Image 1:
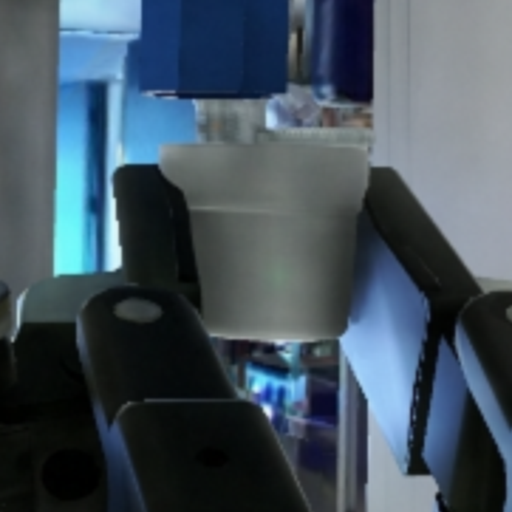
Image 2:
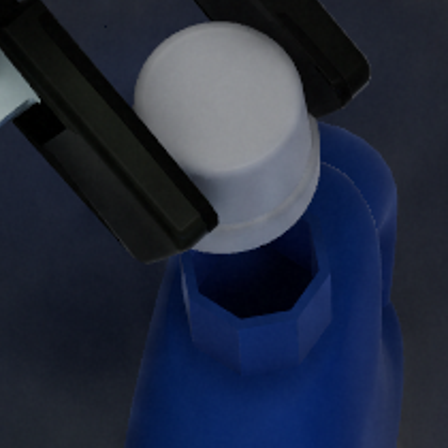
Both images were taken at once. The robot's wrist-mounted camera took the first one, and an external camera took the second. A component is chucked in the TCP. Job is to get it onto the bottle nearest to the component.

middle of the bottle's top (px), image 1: (213, 96)
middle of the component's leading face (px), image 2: (222, 163)
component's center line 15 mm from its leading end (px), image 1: (259, 266)
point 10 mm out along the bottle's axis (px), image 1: (212, 171)
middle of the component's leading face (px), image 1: (262, 146)
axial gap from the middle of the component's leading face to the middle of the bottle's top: 6.8 mm
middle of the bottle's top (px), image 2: (254, 257)
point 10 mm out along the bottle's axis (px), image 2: (253, 229)
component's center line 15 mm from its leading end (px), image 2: (219, 120)
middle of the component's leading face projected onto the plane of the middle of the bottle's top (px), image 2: (224, 183)
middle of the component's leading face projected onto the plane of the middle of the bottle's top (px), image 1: (263, 91)
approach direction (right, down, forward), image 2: [0.04, 0.37, 0.93]
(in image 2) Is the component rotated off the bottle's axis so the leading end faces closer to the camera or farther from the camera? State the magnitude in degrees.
0 degrees
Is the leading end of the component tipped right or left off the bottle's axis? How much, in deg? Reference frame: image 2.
0 degrees
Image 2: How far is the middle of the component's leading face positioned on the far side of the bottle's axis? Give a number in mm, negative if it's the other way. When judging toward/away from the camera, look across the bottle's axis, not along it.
10.7
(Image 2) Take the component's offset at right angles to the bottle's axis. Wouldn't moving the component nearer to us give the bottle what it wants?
Yes
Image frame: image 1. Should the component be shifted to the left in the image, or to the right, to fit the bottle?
It should be shifted to the left.
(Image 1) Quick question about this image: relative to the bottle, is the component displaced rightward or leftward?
It's displaced rightward.
